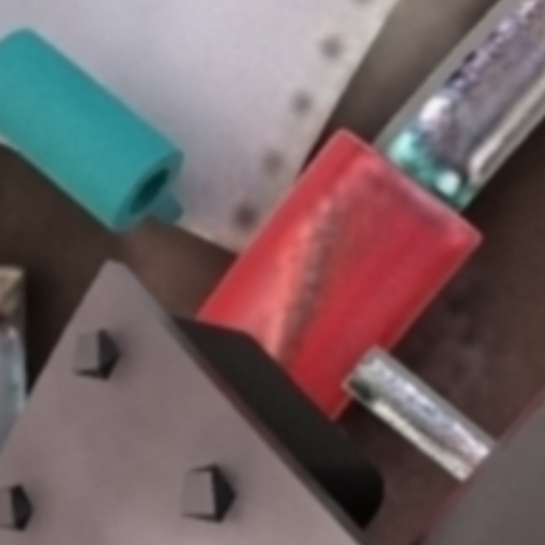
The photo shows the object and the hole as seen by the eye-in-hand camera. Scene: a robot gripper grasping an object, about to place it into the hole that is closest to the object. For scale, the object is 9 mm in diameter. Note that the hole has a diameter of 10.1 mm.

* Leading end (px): x=358, y=364
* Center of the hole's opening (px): x=149, y=191
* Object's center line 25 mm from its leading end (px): x=470, y=455
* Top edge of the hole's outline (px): x=168, y=168
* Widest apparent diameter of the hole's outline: 60 px
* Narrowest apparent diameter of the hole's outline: 16 px
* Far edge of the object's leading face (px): x=357, y=364
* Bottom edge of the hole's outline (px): x=130, y=214
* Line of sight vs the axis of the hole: 73°
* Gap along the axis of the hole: 48.2 mm
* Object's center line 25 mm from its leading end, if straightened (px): x=469, y=457
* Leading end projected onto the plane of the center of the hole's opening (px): x=146, y=188
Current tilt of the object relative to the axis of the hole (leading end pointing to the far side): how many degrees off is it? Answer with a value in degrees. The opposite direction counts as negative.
-1
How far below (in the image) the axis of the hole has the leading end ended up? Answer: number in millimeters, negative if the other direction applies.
-0.1
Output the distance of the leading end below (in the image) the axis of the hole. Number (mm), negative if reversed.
-0.1
